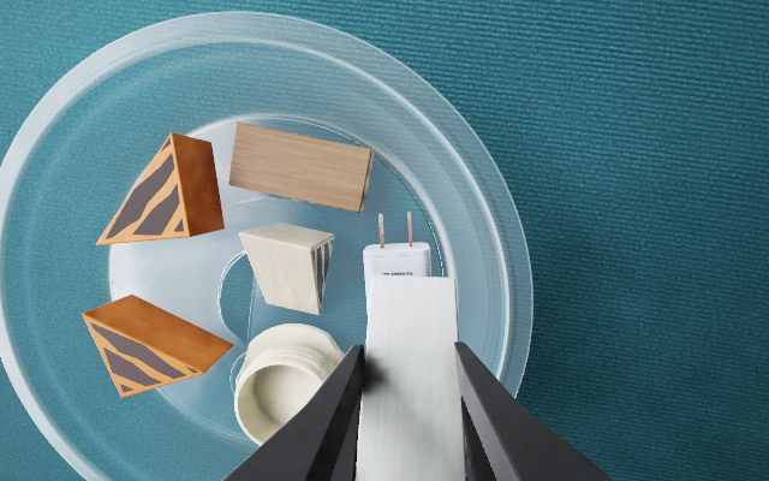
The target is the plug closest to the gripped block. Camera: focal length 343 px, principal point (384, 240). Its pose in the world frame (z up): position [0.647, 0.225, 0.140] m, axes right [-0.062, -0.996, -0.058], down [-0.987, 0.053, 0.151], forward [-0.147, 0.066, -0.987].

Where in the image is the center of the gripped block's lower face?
(410, 332)
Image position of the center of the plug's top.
(398, 299)
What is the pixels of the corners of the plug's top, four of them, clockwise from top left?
(365, 251), (427, 248), (431, 346), (371, 348)
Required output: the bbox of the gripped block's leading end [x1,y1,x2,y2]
[369, 273, 455, 388]
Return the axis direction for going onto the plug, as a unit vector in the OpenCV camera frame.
[0.06, -0.15, 0.99]
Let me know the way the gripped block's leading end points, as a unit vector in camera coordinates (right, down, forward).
[0.05, -0.22, 0.97]
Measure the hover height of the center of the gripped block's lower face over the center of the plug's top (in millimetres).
28.8 mm
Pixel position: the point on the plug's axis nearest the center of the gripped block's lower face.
(397, 326)
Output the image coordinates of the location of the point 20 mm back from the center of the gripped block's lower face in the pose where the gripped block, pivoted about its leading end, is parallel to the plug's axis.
(411, 361)
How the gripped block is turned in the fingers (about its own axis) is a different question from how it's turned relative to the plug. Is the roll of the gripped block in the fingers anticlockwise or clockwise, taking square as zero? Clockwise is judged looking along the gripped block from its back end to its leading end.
clockwise
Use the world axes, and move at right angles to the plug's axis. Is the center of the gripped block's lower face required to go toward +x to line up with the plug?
yes
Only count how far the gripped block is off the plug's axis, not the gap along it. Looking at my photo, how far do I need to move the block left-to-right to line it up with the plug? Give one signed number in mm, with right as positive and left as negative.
-4.6 mm
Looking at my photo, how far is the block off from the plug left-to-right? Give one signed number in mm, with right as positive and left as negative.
+4.6 mm
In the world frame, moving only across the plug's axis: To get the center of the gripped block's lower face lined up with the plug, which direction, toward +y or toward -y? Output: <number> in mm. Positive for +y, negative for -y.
4.4
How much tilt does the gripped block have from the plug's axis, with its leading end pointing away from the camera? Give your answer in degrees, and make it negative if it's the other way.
-4
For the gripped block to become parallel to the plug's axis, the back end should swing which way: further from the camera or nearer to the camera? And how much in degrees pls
nearer, 4°
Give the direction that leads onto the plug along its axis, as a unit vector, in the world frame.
[0.00, 0.00, -1.00]
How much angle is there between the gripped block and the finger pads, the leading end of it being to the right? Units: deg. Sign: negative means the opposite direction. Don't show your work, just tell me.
0
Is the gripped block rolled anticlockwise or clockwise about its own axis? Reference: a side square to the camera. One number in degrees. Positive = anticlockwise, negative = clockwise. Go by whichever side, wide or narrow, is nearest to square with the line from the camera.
-5
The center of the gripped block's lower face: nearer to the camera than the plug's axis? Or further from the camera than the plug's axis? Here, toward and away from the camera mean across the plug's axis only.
further
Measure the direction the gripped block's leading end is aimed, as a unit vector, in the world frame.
[0.07, 0.00, -1.00]
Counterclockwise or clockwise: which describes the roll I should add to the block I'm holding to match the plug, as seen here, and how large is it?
Counterclockwise, 5°.
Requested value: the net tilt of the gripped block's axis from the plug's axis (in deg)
4°
